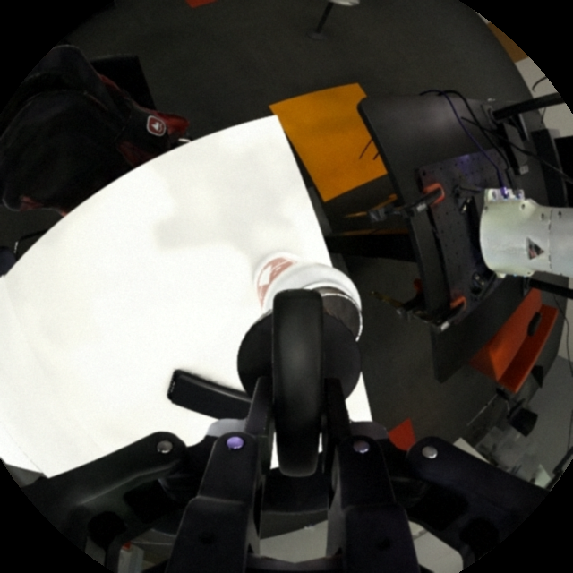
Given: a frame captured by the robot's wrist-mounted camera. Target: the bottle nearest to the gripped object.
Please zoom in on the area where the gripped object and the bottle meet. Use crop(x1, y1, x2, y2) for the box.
crop(180, 220, 480, 520)
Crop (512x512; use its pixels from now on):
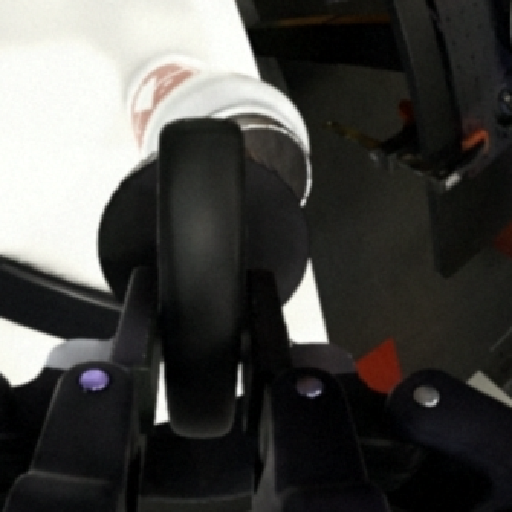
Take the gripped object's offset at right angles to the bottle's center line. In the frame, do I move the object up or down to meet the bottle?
up
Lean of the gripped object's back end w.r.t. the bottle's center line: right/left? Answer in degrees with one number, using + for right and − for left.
-14
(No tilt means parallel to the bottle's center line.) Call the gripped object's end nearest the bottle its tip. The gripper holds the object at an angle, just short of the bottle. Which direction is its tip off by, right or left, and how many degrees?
Right, 14 degrees
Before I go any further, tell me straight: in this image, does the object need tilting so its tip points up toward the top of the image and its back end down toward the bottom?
Yes
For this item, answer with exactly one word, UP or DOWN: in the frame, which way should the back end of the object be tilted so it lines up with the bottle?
DOWN
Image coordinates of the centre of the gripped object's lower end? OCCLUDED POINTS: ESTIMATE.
[204, 228]
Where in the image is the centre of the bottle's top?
[255, 186]
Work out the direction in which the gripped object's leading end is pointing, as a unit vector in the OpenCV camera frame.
[0.06, -0.12, 0.99]
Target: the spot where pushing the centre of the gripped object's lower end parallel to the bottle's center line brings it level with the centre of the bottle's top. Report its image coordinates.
[189, 198]
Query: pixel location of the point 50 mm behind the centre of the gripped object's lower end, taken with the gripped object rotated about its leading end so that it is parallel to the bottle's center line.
[248, 315]
